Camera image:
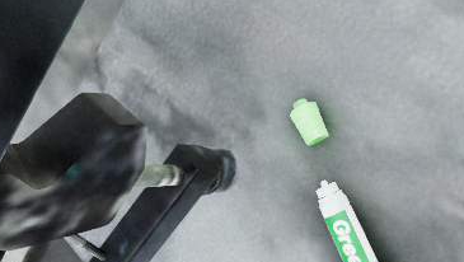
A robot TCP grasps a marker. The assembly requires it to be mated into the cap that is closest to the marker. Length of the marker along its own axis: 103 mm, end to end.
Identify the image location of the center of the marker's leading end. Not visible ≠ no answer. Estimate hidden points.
(322,180)

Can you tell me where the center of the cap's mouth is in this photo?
(317,139)

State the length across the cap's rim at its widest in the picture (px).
21 px

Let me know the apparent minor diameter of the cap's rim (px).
4 px

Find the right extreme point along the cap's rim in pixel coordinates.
(327,135)

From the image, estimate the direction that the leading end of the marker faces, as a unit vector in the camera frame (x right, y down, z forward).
[-0.41, -0.87, 0.28]

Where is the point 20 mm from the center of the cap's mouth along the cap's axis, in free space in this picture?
(331,168)

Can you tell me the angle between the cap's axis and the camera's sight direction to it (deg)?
80°

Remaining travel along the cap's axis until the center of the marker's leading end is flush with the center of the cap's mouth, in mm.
24.4 mm

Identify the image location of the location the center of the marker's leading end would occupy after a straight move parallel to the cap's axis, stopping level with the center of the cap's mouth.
(305,144)

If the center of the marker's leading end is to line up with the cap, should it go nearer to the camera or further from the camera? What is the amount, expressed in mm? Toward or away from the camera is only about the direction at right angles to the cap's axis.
Can't tell exactly from this view: probably between 3.0 mm nearer and 16.0 mm further. I'd look again from closer, or from another side.

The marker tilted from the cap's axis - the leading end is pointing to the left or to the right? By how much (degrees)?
right, 1°
